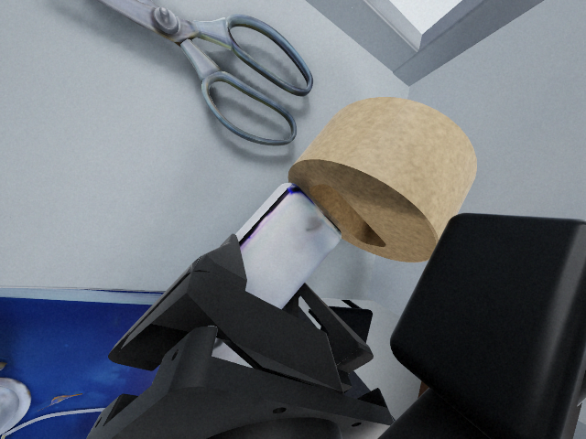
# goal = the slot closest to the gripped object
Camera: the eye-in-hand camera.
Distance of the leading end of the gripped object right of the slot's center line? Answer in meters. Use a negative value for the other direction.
-0.0261
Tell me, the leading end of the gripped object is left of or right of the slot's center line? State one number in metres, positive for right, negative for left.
-0.0261
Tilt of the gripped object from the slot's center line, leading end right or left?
right
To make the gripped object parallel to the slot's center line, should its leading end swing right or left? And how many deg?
left, 5.6°
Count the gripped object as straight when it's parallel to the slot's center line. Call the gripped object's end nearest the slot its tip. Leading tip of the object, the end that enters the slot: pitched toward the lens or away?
Toward the lens
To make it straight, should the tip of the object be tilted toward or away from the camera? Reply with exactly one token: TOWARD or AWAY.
AWAY
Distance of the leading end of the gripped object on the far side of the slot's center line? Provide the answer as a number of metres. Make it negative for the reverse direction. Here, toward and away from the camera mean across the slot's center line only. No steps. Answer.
0.0137
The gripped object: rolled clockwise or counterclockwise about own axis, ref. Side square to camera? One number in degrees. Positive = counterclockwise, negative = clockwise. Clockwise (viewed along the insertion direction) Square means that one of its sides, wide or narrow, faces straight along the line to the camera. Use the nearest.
-23.2
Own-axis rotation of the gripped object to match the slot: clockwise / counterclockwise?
counterclockwise
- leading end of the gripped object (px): [316, 207]
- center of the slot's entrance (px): [347, 218]
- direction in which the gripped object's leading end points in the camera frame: [0.66, -0.75, 0.08]
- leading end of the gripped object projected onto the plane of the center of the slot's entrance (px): [317, 205]
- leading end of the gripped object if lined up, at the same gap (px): [345, 220]
